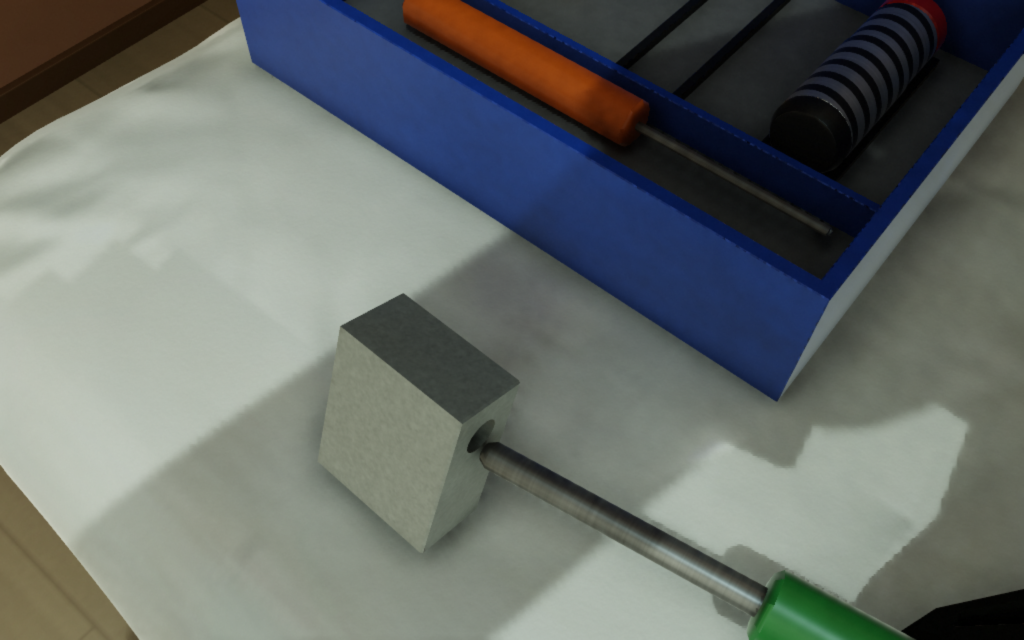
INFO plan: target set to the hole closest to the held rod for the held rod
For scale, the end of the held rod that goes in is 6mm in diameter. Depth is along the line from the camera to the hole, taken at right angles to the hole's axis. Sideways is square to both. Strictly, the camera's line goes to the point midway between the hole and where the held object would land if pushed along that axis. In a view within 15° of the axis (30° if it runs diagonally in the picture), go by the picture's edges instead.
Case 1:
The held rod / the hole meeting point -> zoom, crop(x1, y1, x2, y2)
crop(450, 400, 630, 580)
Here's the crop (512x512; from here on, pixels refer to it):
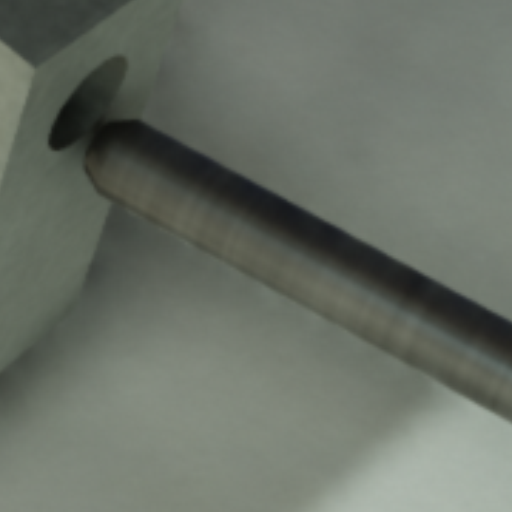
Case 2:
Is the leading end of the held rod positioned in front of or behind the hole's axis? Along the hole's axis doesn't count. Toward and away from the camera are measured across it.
behind
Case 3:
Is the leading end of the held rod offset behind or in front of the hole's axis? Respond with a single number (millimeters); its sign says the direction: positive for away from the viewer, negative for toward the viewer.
+5.2
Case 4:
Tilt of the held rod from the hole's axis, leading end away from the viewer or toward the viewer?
toward
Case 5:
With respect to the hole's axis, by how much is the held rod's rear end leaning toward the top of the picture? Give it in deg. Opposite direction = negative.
+9.8
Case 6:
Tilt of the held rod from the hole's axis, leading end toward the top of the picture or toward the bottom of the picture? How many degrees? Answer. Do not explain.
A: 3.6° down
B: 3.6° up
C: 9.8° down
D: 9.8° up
C
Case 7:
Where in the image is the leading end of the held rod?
[95, 144]
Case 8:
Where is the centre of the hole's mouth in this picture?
[88, 103]
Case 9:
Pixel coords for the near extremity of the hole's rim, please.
[73, 91]
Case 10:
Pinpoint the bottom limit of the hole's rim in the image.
[51, 149]
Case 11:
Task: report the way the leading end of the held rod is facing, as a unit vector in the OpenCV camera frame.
[-0.86, -0.43, 0.26]
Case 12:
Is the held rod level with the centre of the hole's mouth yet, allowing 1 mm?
yes
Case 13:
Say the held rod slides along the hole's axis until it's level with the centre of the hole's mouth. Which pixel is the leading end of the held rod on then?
[89, 139]
